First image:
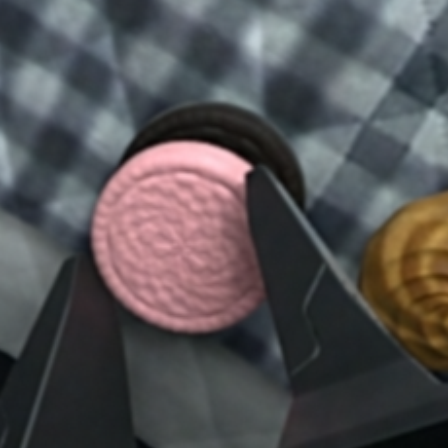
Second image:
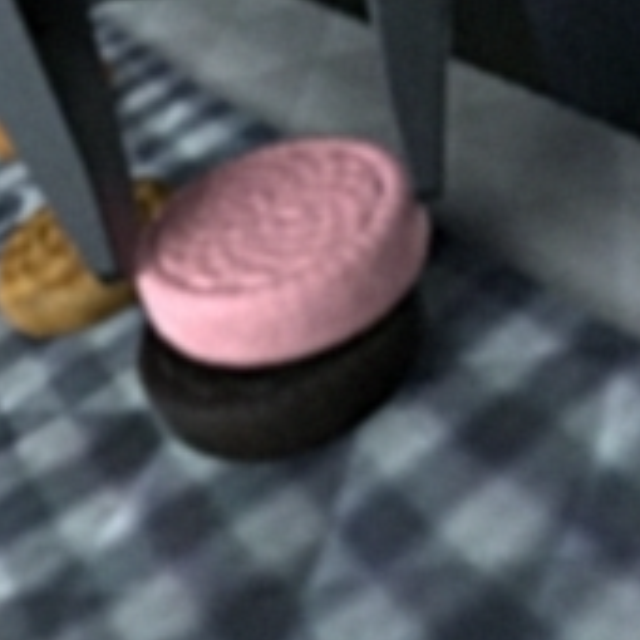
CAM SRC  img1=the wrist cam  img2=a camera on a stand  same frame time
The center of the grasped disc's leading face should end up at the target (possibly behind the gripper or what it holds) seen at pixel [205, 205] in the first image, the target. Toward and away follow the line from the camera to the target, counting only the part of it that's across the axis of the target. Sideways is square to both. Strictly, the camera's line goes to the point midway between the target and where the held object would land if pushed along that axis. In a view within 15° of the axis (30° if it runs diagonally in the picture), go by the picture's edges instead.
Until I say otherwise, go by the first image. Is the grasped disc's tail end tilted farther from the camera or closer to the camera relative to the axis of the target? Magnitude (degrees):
3.9 deg farther
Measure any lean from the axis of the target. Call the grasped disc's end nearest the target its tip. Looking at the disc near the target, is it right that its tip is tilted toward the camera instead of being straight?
Yes
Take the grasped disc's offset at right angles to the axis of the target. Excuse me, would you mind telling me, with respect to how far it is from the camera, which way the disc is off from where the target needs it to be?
Too far from the camera
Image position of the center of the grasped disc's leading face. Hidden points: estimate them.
(192, 230)
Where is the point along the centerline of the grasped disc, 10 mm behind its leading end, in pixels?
(181, 248)
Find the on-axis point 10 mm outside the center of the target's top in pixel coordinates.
(197, 220)
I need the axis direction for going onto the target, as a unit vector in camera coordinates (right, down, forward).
[0.20, -0.27, 0.94]
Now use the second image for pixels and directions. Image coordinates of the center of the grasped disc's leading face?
(290, 270)
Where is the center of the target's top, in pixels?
(265, 304)
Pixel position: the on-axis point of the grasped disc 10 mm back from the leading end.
(268, 211)
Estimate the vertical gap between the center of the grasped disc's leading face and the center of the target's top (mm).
2.2
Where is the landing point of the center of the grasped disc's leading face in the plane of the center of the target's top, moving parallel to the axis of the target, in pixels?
(295, 281)
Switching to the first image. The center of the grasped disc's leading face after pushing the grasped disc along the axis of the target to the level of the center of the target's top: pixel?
(193, 226)
